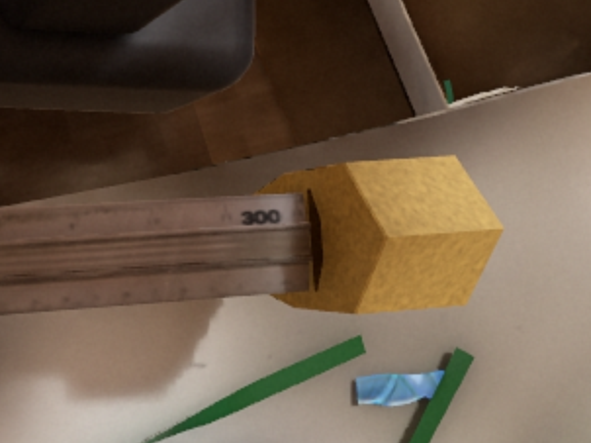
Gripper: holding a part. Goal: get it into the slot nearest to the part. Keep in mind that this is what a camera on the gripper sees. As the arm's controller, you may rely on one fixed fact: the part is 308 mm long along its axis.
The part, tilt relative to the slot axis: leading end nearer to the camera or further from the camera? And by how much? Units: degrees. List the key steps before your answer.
If it were straight, the part would be seen about 52° from end-on
It's seen about 47° from end-on
Its rear end leans 52 - 47 = 5° nearer to the camera, so its leading end points further from the camera
Answer: further, 5°
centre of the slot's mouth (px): (316, 239)
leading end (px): (307, 241)
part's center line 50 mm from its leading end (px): (166, 250)
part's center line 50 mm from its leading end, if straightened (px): (158, 252)
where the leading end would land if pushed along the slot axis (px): (317, 241)
